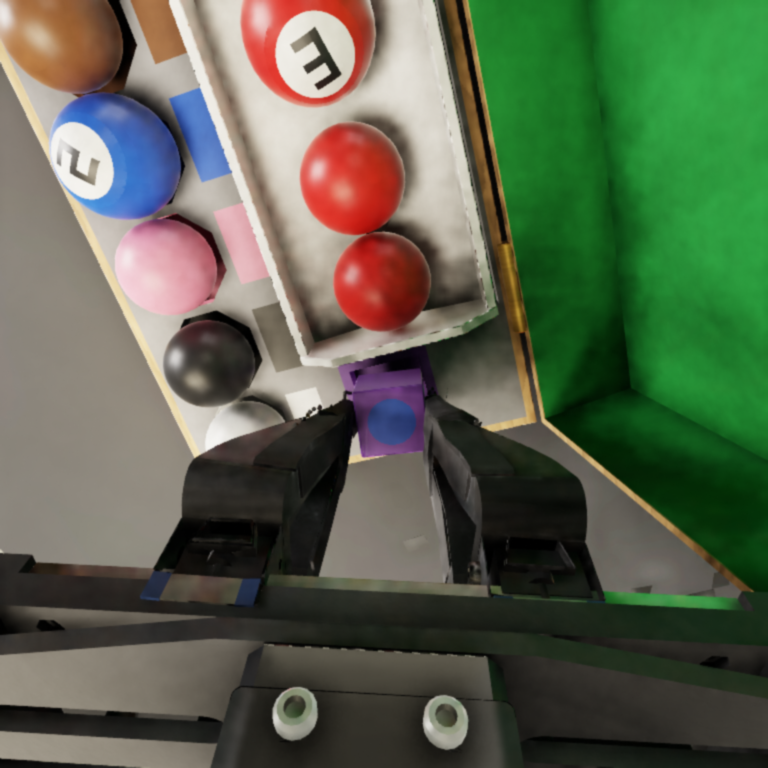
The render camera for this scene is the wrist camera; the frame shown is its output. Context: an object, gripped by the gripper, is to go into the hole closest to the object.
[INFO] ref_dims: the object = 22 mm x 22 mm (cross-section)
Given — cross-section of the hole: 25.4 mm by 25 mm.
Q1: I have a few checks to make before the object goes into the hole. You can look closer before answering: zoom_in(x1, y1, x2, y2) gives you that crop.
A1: zoom_in(300, 310, 480, 490)
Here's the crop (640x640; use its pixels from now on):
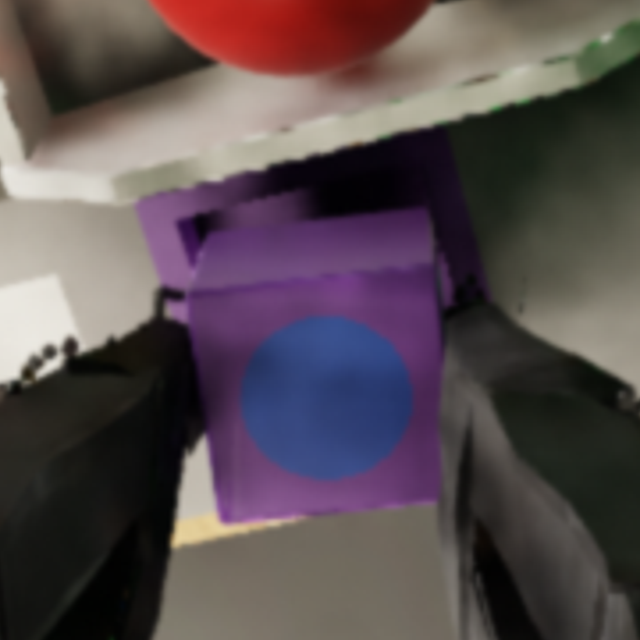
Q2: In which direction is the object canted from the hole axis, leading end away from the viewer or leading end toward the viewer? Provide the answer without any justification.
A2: Away
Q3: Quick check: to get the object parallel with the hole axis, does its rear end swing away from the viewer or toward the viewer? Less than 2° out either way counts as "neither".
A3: Away
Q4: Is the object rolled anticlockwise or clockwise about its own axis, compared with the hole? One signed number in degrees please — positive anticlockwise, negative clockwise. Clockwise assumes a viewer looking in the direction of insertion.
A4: -7
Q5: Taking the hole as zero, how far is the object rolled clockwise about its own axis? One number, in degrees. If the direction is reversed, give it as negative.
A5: 7
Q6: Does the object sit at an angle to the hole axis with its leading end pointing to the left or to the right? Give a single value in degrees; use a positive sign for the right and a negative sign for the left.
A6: 0
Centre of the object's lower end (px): (330, 326)
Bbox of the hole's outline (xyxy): [174, 161, 478, 433]
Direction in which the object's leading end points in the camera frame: [0.03, -0.25, 0.97]
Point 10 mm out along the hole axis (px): (325, 344)
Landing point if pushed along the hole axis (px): (332, 302)
